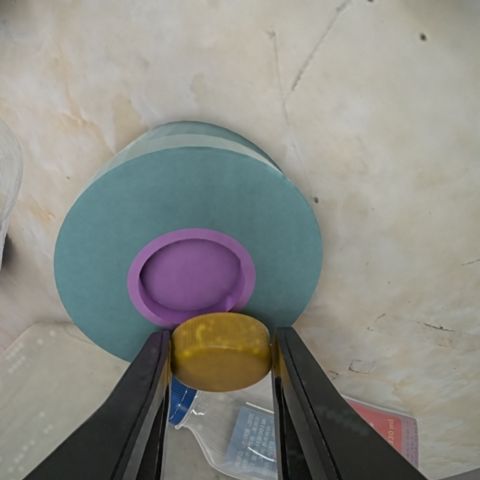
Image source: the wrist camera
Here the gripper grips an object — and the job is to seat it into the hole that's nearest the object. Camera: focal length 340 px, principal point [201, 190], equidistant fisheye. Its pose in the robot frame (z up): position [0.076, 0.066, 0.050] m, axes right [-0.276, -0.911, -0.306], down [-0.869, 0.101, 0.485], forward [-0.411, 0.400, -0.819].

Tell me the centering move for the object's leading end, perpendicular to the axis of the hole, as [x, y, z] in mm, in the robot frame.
[19.3, 2.4, 0.3]
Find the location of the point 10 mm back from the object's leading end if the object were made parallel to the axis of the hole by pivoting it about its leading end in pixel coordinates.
[225, 366]
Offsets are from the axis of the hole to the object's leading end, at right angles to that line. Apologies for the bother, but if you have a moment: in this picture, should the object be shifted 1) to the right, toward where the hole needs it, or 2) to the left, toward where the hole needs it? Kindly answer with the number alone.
2
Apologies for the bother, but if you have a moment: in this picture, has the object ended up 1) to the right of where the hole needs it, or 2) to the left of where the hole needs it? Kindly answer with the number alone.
1
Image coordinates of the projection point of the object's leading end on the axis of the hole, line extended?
[194, 299]
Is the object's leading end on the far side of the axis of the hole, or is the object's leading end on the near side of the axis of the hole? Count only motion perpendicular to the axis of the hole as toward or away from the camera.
far side
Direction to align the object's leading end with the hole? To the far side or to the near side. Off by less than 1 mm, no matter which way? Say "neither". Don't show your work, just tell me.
near side
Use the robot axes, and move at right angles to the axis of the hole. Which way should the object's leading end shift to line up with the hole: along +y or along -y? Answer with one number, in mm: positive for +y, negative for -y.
2.4
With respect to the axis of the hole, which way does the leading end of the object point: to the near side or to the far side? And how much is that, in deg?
near side, 9°
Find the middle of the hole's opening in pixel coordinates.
[192, 285]
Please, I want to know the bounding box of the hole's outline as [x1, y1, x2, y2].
[138, 238, 245, 324]
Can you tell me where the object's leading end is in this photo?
[220, 341]
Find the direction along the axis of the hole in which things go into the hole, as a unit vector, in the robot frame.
[-0.04, 0.44, -0.90]
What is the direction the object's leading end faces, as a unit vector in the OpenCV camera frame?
[0.00, -0.51, 0.86]
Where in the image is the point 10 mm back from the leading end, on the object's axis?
[221, 369]
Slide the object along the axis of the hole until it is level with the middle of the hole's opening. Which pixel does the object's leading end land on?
[217, 328]
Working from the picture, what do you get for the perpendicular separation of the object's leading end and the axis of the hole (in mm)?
19.5 mm
